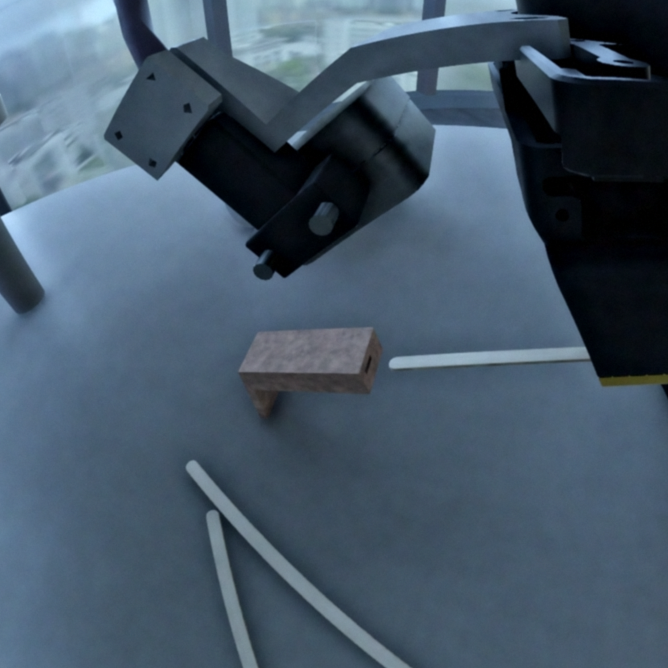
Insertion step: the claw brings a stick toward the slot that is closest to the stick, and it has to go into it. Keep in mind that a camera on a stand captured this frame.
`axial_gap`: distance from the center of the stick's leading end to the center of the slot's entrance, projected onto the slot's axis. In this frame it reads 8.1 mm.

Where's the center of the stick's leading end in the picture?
(389, 364)
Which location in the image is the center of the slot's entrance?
(368, 364)
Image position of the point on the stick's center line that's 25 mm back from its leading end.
(460, 360)
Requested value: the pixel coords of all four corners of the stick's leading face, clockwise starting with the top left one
(390, 357), (391, 360), (388, 371), (387, 368)
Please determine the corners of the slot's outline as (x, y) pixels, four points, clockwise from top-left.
(369, 354), (371, 358), (366, 374), (364, 371)
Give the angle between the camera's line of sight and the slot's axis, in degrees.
67
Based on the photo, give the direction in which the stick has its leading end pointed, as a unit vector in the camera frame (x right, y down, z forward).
[-0.97, 0.04, 0.26]
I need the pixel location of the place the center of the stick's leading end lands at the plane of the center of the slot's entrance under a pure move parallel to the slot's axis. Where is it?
(367, 364)
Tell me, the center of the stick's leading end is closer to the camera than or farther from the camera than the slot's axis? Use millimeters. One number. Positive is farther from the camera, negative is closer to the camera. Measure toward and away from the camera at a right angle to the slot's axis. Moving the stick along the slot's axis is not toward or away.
0
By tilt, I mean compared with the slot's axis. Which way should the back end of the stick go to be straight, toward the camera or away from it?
Toward the camera, by 4°.
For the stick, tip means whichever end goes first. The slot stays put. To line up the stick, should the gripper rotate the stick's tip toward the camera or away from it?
Rotate the tip 4° away from the camera.
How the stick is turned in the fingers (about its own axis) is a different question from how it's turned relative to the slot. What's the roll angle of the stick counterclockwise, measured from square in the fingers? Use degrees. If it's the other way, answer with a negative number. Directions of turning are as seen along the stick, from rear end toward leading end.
-10
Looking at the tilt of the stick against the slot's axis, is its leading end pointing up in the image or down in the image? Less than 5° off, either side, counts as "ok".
ok
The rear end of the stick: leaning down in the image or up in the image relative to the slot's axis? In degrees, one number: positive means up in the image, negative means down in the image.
+4
